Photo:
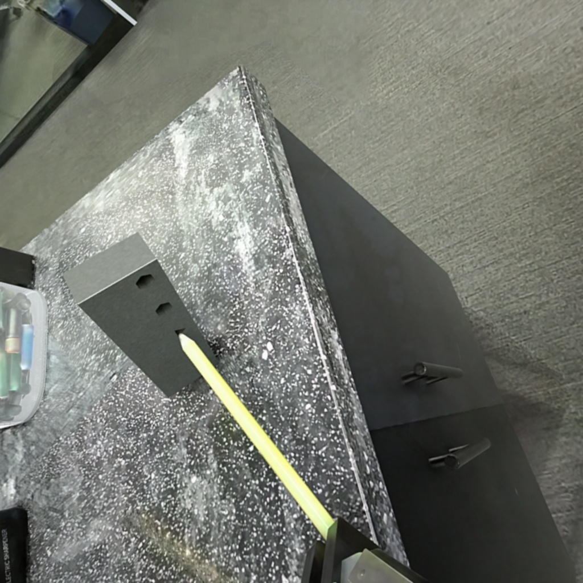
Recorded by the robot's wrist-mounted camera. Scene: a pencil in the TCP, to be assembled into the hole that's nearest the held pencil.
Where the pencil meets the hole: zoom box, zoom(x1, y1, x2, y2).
zoom(140, 290, 240, 390)
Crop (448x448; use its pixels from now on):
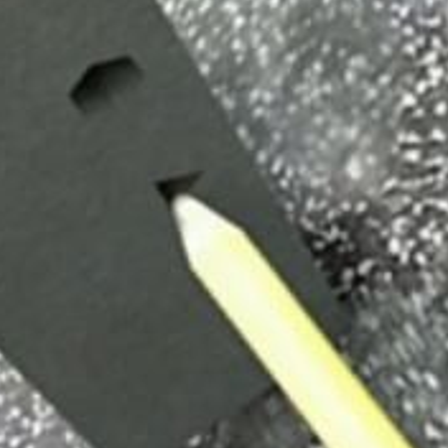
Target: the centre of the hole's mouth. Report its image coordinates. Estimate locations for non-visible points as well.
(106,86)
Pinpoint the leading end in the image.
(178,199)
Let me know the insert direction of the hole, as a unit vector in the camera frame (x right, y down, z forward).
[-0.58, -0.62, 0.53]
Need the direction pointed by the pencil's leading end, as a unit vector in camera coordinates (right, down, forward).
[-0.62, -0.59, 0.52]
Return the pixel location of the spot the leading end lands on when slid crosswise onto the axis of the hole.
(174,190)
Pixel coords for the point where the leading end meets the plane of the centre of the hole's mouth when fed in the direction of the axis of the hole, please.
(111,95)
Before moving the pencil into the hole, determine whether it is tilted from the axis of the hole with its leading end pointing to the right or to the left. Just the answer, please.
Left
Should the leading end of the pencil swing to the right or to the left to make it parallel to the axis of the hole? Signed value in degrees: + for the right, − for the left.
+3.5
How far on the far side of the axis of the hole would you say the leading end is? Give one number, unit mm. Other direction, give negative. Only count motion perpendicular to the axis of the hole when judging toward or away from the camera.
+2.1
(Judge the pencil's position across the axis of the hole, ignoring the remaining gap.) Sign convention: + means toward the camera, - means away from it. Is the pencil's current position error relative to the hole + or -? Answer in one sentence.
The error is -.
